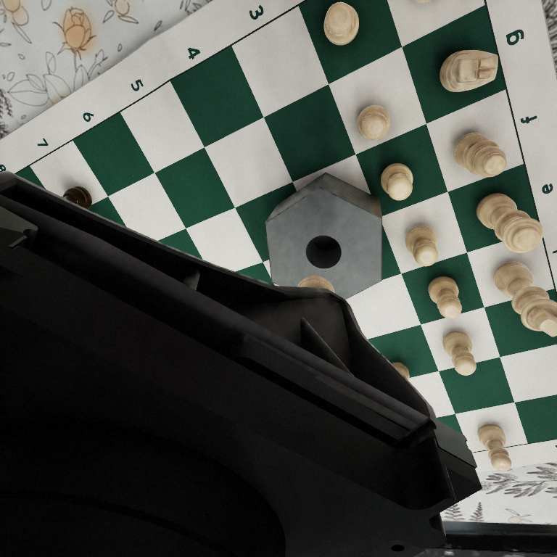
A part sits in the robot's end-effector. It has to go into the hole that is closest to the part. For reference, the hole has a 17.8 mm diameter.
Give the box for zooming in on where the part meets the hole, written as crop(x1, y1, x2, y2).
crop(260, 210, 380, 330)
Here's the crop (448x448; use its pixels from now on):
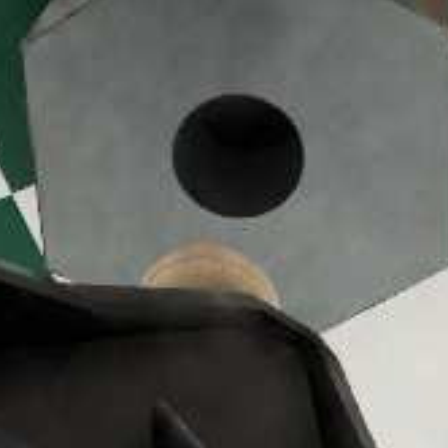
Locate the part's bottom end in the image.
(207, 307)
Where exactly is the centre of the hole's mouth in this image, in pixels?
(237, 157)
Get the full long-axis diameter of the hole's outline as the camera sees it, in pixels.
133
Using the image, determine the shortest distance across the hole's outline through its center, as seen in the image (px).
123
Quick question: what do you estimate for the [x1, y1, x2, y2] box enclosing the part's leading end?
[138, 243, 278, 369]
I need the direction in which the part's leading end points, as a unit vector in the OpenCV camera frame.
[0.19, -0.44, 0.88]
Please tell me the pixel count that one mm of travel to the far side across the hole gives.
6.9
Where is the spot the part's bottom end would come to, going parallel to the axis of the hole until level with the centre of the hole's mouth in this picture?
(229, 208)
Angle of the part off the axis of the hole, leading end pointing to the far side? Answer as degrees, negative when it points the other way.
-0.9
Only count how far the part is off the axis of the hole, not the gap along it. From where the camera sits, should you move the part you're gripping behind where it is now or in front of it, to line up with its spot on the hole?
In front
